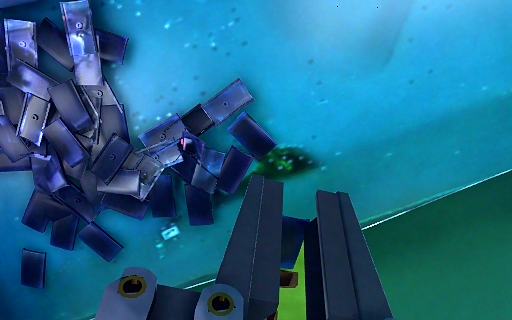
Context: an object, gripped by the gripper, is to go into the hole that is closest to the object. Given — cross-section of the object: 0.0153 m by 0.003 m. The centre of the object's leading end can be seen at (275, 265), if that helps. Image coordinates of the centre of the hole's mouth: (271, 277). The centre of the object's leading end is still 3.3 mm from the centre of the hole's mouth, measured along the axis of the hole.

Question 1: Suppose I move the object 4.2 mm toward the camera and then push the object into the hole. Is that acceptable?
Not yet. Swing the object's rear end 12.7 degrees toward the camera, pivoting on its leading end. Then make that move, and guide it straight in.
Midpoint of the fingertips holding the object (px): (293, 211)
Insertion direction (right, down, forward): [-0.11, 0.73, 0.68]
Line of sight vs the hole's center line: 30.0 degrees
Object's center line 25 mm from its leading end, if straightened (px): (285, 231)
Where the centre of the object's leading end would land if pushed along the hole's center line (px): (274, 269)
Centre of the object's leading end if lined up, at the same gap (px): (272, 273)
